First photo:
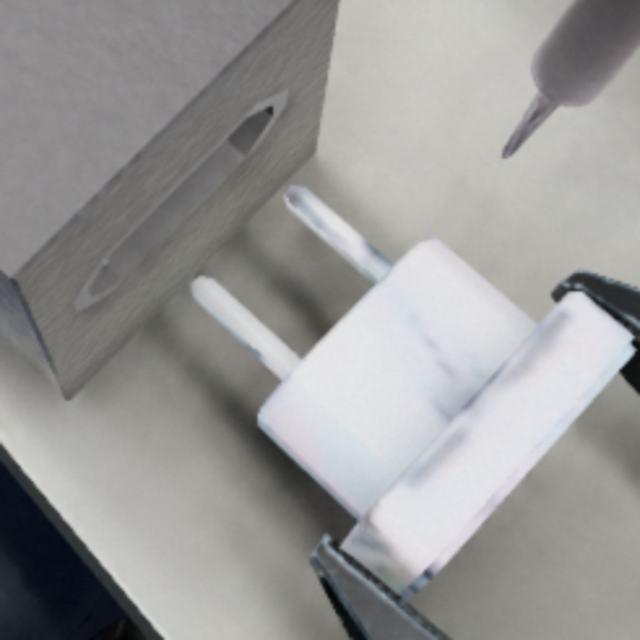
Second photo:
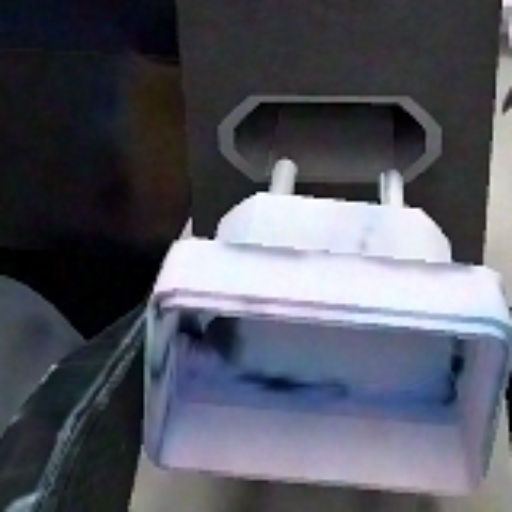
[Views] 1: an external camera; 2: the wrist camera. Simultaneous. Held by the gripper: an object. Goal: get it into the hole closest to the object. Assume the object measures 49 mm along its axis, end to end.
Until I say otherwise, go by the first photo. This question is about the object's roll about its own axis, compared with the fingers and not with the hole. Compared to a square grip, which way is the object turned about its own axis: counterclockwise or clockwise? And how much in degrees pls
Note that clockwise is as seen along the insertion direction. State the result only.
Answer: clockwise, 4°
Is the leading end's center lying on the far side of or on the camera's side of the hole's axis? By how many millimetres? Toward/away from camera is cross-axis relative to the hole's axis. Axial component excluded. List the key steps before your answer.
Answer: The first photo: leading end at (242, 235), hole at (183, 200)
The second photo: leading end at (338, 168), hole at (330, 140)
Let g be the gap along the axis, d the offset away from the first photo's camera, and s the offset downward in the first photo
s ≈ -2.0 mm
In the first photo it looks 9.3 mm out along the axis: 0.97 g + 0.22 d = 9.3
In the second photo it looks 4.8 mm out along the axis: 0.53 g + 0.81 d + 0.25 s = 4.8
Solving: g = 9.5 mm, d = 0.3 mm
Answer: far side, 0.3 mm
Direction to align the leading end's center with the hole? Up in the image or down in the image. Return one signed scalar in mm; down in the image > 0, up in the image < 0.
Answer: 2.0
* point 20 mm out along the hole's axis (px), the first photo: (289, 297)
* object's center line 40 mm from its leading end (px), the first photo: (465, 435)
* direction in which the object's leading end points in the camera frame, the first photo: [-0.71, -0.65, 0.27]
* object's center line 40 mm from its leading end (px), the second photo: (327, 347)
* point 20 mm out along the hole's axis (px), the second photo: (323, 205)
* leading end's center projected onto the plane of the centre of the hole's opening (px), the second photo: (340, 140)
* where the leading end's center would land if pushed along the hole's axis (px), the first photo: (193, 190)
